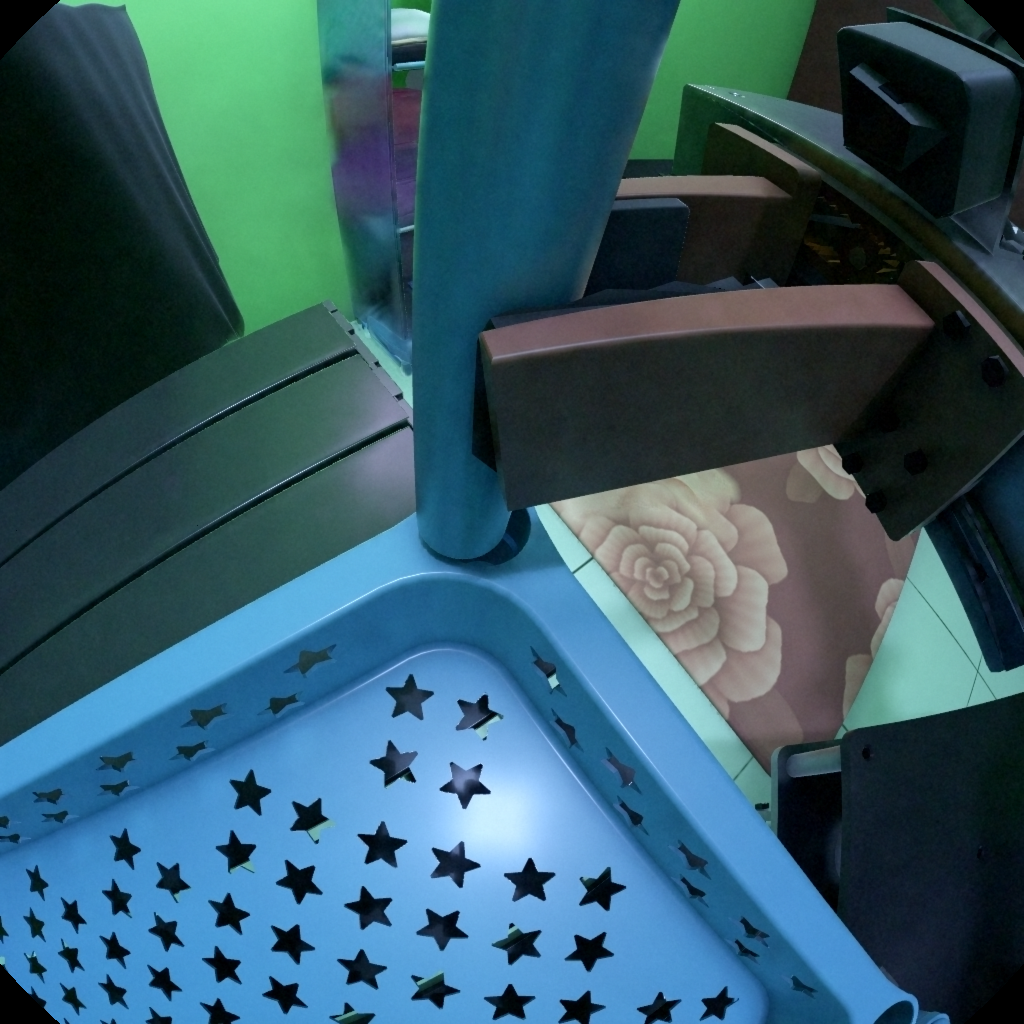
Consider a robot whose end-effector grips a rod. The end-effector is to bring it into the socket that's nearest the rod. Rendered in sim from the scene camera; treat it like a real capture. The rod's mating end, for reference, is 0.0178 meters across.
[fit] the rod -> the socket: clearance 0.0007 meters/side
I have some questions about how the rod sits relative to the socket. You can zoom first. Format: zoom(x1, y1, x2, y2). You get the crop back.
zoom(220, 190, 710, 680)
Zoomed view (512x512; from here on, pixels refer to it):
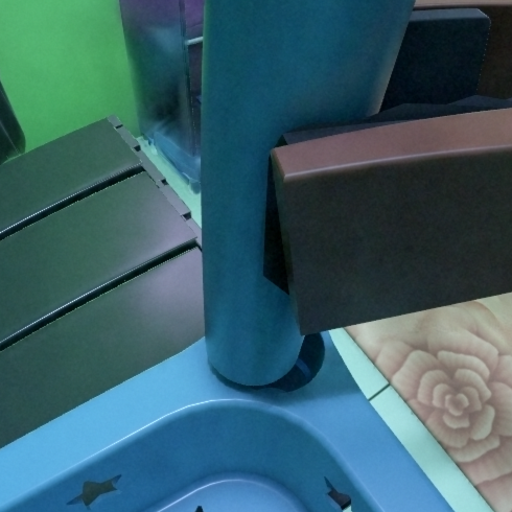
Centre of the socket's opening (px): (275, 347)
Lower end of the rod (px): (252, 346)
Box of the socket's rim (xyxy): [225, 306, 324, 392]
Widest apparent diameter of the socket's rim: 100 px
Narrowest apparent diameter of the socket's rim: 85 px
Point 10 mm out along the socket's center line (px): (277, 319)
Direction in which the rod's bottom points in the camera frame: [-0.16, 0.54, 0.83]
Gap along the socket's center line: 2.7 mm
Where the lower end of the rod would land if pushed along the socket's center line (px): (252, 353)
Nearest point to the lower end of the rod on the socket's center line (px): (275, 340)
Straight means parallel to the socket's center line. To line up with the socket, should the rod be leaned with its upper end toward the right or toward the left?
Its upper end should be leaned toward the left.
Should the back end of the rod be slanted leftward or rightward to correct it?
It should be slanted leftward.
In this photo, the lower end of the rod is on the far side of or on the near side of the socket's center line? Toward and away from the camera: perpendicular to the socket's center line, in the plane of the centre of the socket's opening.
Near side
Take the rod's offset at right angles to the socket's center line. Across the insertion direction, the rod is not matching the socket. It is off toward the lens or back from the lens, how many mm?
Toward the lens, 1.6 mm.
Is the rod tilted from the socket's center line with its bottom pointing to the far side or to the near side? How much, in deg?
1° to the near side
